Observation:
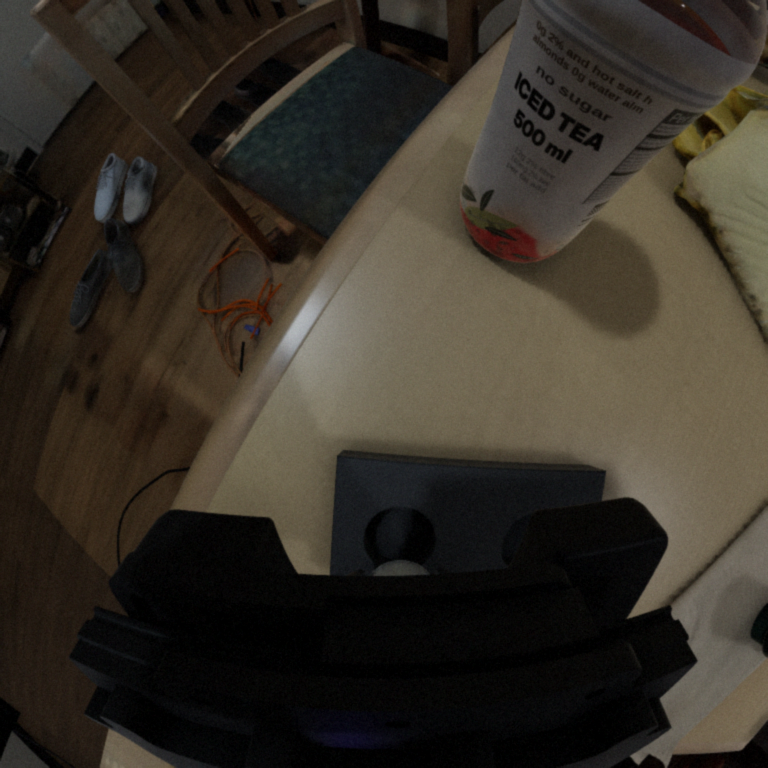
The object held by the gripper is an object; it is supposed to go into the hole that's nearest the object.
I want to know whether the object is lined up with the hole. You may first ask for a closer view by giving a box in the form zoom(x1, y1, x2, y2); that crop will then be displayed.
zoom(290, 440, 540, 690)
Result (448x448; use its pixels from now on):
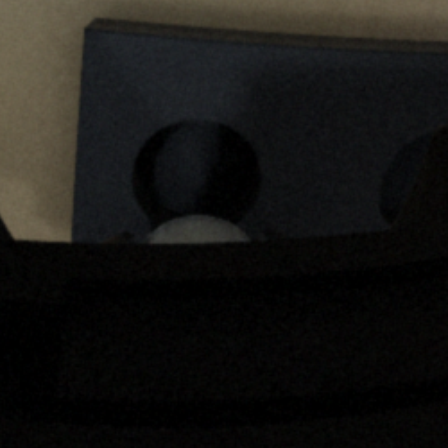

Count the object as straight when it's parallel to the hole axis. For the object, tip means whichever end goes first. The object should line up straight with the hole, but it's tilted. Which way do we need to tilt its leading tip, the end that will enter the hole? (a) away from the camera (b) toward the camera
b

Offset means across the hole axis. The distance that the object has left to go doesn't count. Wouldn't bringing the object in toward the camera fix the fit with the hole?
Yes

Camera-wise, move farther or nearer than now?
Nearer

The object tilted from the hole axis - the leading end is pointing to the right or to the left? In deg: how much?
0 degrees
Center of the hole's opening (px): x=196, y=179
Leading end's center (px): x=197, y=273
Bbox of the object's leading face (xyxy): [134, 214, 260, 328]
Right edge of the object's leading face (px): x=260, y=271
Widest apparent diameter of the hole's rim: 129 px
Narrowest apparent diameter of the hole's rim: 116 px
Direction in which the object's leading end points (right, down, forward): [0.04, 0.23, 0.97]
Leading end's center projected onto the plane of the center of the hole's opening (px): x=197, y=254
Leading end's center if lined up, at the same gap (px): x=196, y=195
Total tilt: 11 degrees
